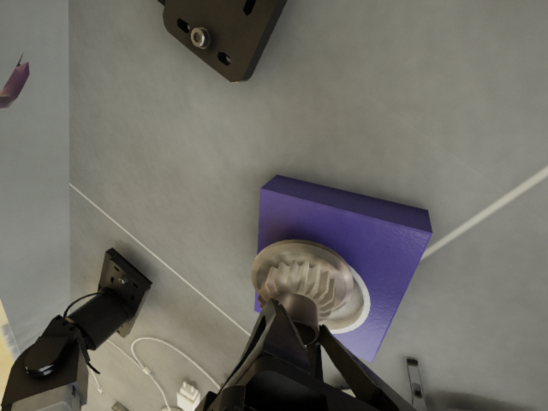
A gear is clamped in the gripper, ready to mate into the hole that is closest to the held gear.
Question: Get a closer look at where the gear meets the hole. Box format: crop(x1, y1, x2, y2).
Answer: crop(190, 130, 450, 390)
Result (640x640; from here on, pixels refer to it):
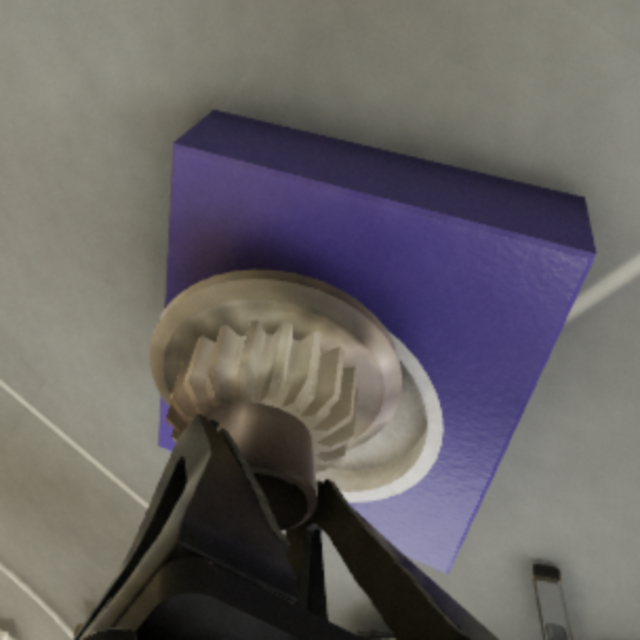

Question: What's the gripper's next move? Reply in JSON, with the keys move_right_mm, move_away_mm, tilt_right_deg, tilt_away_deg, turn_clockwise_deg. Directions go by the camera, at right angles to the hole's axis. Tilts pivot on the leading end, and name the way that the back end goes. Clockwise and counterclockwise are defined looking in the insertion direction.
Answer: {"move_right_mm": 15.5, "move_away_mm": 22.7, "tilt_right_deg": -14, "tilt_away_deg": -3, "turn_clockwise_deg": 0}

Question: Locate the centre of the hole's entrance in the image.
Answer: (307,403)

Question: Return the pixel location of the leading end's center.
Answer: (272,364)

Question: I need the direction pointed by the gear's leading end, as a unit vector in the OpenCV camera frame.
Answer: [0.19, -0.54, 0.82]

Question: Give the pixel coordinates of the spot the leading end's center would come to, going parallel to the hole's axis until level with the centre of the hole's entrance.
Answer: (284,338)
